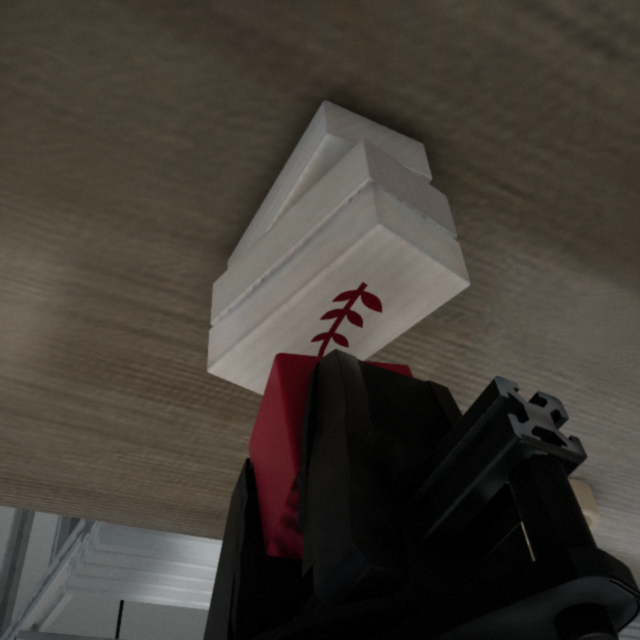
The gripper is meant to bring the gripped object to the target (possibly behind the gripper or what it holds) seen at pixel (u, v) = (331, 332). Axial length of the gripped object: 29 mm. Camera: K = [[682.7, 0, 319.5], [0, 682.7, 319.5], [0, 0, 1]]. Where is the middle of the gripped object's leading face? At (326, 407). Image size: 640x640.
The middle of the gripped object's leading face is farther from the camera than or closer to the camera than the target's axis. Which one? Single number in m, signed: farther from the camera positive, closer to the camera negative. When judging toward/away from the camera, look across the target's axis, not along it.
0.0005
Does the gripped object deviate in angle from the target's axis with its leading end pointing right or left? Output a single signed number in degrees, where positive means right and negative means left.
-6
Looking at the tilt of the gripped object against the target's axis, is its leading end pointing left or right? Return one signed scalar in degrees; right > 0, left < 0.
-6
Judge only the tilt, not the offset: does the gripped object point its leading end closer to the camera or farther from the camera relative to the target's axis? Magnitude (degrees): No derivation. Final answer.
9 degrees farther
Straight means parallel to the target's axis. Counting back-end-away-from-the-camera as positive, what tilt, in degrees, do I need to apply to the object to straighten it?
9 degrees
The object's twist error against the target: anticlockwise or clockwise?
The twist error is anticlockwise.
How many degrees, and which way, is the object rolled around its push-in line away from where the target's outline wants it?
25° counterclockwise.
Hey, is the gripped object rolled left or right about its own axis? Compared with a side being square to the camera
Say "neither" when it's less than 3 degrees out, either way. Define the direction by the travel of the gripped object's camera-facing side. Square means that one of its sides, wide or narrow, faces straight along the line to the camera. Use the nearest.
Right
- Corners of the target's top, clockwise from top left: (205, 373), (379, 224), (473, 285), (296, 411)
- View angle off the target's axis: 51 degrees
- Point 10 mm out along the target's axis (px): (334, 366)
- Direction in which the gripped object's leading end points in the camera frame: [-0.15, -0.63, 0.76]
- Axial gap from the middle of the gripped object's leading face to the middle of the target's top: 0.0203 m
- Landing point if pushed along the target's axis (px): (320, 334)
